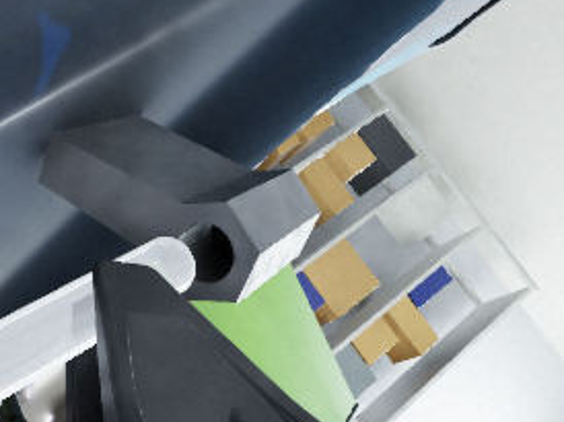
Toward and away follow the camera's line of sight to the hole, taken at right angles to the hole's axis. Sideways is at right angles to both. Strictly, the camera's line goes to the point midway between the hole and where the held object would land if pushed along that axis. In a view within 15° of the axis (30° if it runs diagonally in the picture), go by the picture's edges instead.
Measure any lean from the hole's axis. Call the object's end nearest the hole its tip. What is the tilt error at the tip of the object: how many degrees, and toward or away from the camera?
19° toward the camera
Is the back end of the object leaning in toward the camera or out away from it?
away
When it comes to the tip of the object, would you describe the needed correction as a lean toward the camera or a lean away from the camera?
Away
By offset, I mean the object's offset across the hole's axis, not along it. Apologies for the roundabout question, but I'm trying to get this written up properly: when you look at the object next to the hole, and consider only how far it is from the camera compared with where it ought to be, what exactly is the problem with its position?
It's too far from the camera
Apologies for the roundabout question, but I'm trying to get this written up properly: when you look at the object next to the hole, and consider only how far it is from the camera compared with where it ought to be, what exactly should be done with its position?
Move it closer to the camera
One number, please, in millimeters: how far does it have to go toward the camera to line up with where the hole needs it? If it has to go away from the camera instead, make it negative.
+4.0 mm
